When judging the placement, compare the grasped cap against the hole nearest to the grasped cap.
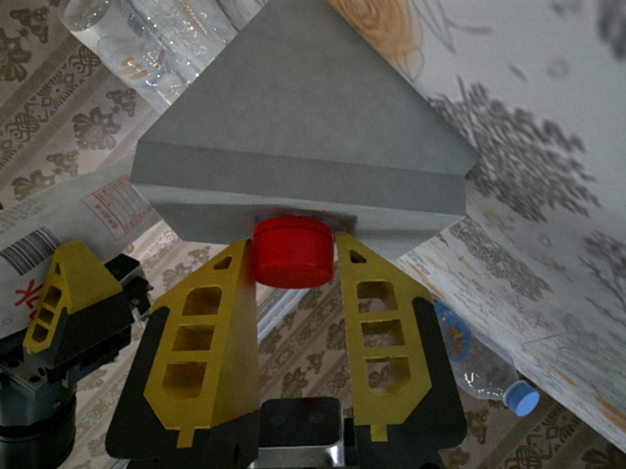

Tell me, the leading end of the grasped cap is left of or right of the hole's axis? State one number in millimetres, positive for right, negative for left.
-1.5

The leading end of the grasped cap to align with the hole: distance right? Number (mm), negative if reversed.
1.5
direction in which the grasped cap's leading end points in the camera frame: [0.00, -0.91, 0.42]
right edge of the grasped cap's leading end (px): (333, 235)

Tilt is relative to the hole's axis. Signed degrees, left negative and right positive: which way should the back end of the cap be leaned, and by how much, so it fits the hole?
-3°
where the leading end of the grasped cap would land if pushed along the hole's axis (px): (293, 227)
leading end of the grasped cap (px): (292, 234)
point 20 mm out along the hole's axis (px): (293, 281)

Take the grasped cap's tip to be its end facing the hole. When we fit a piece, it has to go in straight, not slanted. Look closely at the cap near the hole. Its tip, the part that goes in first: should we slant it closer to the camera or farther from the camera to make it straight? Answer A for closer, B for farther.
A

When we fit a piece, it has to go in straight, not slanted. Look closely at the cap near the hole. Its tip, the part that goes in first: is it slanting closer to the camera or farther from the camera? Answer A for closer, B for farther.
B
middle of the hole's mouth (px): (297, 227)
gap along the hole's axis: 2.8 mm
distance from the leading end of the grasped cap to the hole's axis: 1.6 mm
